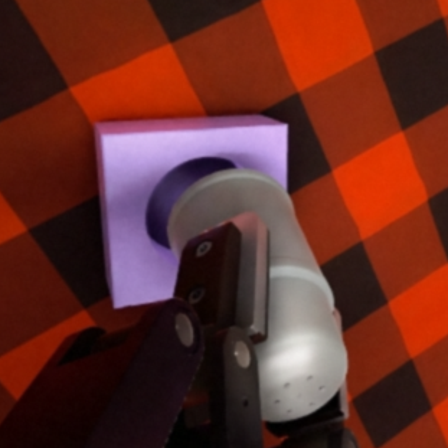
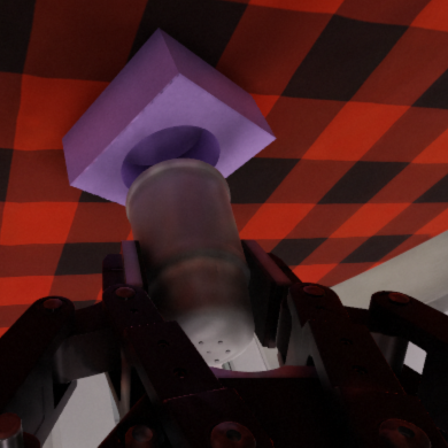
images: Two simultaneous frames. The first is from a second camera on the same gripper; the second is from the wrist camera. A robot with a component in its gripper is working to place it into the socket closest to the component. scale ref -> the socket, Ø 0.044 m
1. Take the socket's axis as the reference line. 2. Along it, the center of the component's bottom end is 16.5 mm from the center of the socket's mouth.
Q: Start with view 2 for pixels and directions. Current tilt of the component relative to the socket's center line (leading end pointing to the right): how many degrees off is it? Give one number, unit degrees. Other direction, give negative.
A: 4

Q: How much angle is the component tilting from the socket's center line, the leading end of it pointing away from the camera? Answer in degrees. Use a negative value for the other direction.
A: 16

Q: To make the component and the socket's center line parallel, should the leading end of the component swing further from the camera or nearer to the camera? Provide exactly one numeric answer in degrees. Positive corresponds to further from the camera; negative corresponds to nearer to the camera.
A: -16

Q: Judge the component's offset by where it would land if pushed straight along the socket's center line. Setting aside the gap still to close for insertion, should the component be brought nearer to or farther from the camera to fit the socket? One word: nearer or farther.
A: nearer

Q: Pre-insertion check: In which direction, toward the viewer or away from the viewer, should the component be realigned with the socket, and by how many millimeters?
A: Toward the viewer, 4 mm

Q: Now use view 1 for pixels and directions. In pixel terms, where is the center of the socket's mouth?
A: (206, 215)

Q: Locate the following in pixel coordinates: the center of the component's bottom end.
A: (231, 222)

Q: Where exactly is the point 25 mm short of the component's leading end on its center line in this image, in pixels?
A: (249, 268)

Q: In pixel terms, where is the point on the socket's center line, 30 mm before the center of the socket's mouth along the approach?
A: (231, 242)

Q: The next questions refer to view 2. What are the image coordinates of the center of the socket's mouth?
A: (170, 164)

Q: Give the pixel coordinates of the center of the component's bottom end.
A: (176, 200)

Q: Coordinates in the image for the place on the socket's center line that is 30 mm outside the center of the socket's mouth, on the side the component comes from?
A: (190, 219)

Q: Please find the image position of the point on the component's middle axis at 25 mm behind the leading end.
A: (185, 241)

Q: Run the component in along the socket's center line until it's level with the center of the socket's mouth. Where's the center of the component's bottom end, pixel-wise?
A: (166, 171)

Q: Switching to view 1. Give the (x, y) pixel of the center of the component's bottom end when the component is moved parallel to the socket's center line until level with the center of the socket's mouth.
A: (217, 209)
